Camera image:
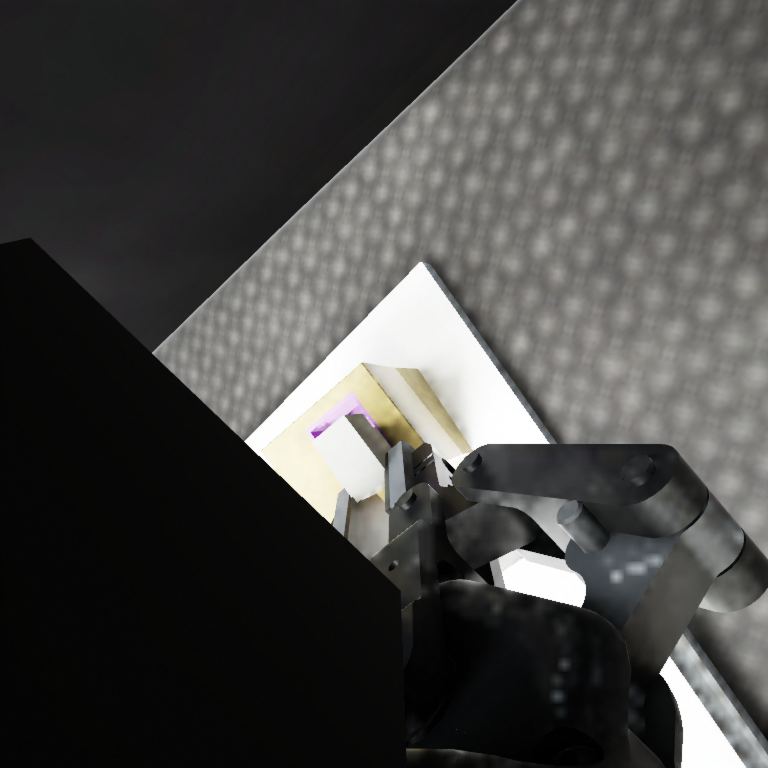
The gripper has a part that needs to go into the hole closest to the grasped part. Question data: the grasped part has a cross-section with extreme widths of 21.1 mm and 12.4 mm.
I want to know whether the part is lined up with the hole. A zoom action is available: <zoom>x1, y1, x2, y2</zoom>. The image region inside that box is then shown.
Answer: <zoom>230, 310, 510, 590</zoom>
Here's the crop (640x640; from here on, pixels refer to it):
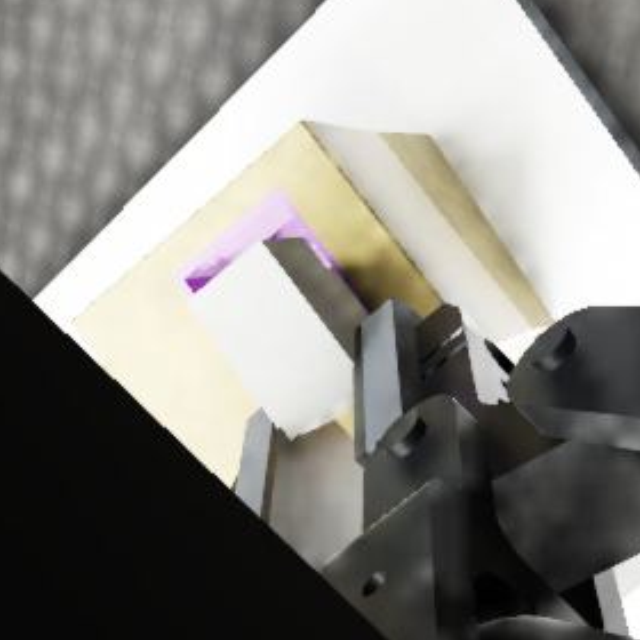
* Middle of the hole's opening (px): (288, 315)
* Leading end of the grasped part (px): (338, 322)
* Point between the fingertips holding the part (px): (377, 432)
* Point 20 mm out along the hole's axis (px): (235, 326)
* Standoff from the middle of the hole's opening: 0.7 mm
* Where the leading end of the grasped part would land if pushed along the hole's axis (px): (340, 322)
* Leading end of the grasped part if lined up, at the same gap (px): (286, 316)
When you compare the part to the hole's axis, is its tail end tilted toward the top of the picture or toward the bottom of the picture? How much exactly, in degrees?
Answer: 1° down
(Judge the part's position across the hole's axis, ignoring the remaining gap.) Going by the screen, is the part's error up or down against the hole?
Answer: The error is down on the screen.
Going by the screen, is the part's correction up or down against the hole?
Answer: The correction is up on the screen.
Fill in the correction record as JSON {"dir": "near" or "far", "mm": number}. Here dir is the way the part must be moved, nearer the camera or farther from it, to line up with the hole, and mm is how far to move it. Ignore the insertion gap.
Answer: {"dir": "far", "mm": 7.1}
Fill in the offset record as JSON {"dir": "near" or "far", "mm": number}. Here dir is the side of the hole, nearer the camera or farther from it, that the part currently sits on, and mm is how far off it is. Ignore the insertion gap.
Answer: {"dir": "near", "mm": 7.1}
